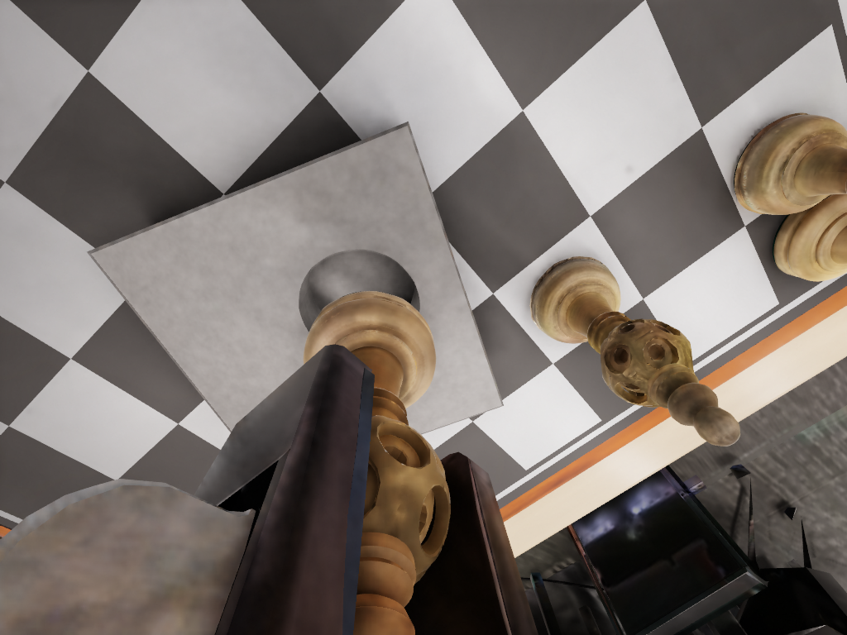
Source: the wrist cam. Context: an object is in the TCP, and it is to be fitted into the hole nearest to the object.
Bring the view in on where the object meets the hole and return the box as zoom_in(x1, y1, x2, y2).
zoom_in(230, 190, 490, 450)
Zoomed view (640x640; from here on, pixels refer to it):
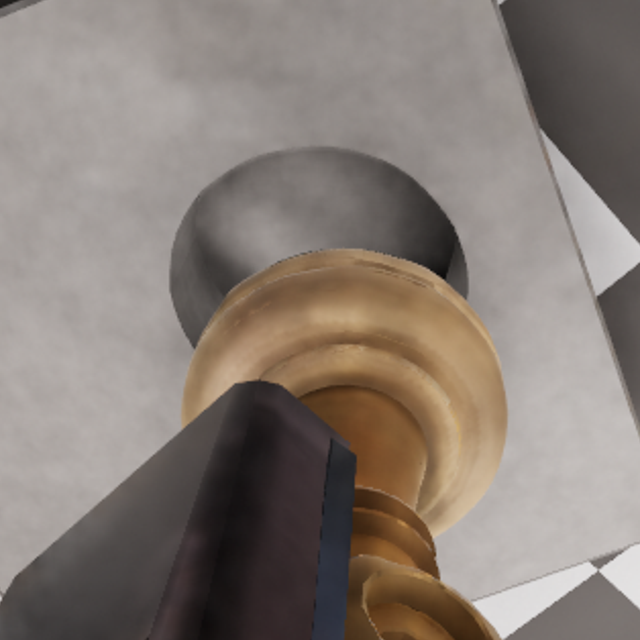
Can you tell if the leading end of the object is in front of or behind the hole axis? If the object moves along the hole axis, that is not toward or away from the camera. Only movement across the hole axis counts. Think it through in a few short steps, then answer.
Leading end at [349, 382], hole at [322, 288]
Gap along the axis ≈ 14.3 mm
Pushed straight in, it lands at [352, 317]
Its miss has a component of 26.6 px away from the viewer
Scale that way ≈ 8.49 px/mm
Offset = 26.6 / 8.49 = 3.1 mm
=> Behind
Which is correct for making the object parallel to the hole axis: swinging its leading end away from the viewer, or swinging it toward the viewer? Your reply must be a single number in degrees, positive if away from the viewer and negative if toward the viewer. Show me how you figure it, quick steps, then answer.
Leading end at [349, 382]
10 mm back along its center line: [345, 438]
If it were straight, that would be at [346, 441]
The difference has a component of 2.6 px toward the viewer
At about 10.01 px/mm, that's 2.6 / 10.01 = 0.3 mm
Its tail end leans asin(0.3 / 10) = 2° that way, so its leading end points away from the viewer
=> -2
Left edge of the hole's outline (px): [168, 275]
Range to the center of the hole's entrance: 10.1 cm
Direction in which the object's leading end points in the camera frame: [-0.09, -0.41, 0.91]
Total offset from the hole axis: 4.6 mm
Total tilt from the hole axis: 2°
